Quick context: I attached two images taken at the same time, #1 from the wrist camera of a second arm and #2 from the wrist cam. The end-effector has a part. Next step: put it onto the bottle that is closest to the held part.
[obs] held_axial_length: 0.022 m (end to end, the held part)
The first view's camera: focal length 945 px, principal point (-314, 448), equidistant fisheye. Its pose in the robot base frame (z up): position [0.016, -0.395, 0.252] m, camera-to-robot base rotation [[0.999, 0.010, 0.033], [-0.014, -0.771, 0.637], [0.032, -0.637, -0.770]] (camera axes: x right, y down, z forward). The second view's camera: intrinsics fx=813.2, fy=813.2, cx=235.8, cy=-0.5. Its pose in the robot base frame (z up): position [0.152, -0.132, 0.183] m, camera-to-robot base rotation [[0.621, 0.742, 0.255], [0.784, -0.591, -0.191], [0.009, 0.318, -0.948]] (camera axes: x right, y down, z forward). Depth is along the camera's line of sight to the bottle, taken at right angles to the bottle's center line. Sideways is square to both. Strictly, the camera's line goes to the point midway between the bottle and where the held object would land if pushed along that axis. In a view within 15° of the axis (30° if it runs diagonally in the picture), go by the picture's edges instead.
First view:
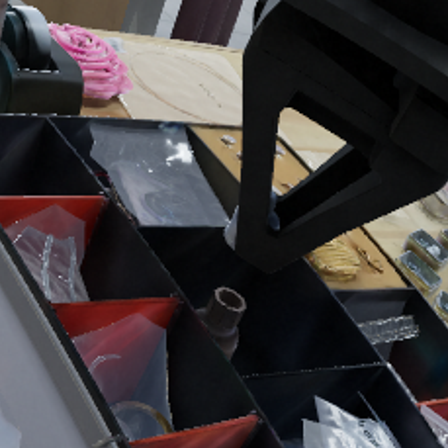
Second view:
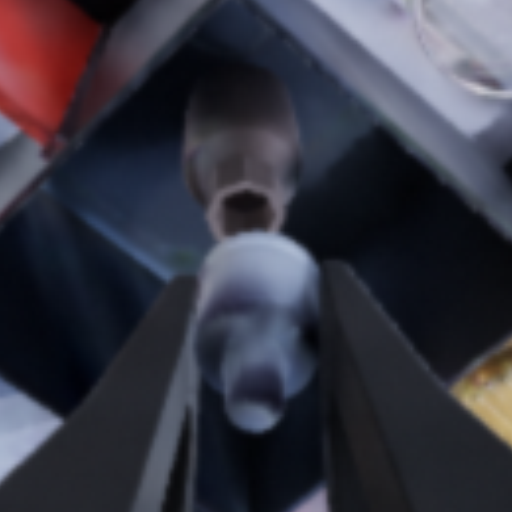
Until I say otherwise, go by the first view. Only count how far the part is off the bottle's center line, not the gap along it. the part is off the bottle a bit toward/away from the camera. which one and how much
away, 1.4 mm
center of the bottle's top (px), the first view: (230, 299)
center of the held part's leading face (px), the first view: (246, 242)
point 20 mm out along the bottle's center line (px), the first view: (253, 255)
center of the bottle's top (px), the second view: (245, 216)
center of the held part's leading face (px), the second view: (260, 285)
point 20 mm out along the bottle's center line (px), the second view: (248, 299)
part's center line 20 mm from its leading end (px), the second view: (256, 401)
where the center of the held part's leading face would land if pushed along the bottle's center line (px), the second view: (255, 195)
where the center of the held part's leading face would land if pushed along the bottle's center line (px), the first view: (221, 291)

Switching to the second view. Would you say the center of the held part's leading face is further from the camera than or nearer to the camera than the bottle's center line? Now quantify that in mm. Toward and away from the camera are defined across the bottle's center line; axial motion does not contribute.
nearer, 3.8 mm

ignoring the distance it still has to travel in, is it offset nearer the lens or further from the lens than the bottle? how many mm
nearer the lens, 3.8 mm
